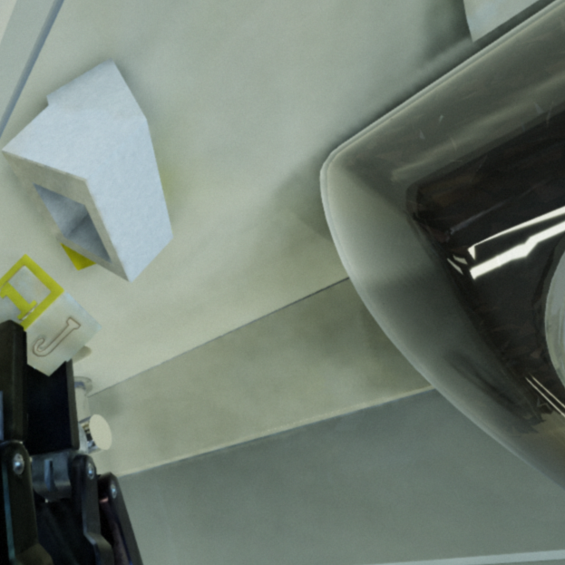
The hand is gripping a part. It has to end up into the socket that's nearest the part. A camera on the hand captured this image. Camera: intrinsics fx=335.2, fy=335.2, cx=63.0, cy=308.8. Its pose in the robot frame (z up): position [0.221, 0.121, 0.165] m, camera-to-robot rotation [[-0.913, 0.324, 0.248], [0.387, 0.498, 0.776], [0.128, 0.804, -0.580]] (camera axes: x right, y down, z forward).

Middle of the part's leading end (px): (64, 290)
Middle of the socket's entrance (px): (73, 223)
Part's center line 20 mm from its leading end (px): (29, 327)
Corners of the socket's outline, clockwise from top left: (31, 182), (84, 204), (113, 264), (64, 237)
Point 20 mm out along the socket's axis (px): (41, 256)
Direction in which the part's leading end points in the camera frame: [0.69, -0.72, -0.03]
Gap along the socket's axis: 25.5 mm
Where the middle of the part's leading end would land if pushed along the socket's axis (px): (107, 245)
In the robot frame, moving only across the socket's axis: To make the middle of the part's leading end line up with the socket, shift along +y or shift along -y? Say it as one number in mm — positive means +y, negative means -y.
-3.0
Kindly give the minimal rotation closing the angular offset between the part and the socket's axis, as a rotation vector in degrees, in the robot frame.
[4, -6, -6]
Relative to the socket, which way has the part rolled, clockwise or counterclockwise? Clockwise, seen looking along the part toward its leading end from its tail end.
Counterclockwise
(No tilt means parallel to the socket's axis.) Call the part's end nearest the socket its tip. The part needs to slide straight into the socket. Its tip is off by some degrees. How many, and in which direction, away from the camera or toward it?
9 degrees, toward the camera.
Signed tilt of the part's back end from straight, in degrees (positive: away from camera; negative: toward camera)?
+9°
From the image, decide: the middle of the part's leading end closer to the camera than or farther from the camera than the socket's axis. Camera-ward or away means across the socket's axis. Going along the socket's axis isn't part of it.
Closer
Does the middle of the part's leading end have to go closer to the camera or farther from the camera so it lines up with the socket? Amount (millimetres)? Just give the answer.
Farther, 12.1 mm
